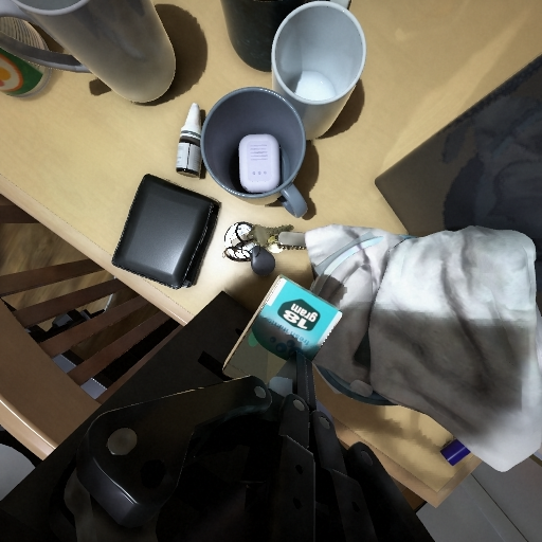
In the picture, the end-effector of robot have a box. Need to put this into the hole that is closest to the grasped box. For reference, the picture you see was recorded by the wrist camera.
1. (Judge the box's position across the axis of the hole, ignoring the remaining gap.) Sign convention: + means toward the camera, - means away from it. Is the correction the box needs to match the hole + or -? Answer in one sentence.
The correction is -.

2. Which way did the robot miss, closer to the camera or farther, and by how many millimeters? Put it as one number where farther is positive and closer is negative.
-5.1 mm

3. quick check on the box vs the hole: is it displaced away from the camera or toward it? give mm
toward the camera, 5.1 mm

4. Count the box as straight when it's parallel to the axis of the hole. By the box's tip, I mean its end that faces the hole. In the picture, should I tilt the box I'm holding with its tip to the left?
Yes

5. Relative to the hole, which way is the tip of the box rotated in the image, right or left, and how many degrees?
Right, 7 degrees

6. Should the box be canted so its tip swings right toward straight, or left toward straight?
Left

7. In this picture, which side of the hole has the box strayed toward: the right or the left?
It has strayed toward the right.

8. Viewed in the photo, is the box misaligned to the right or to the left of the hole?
Right
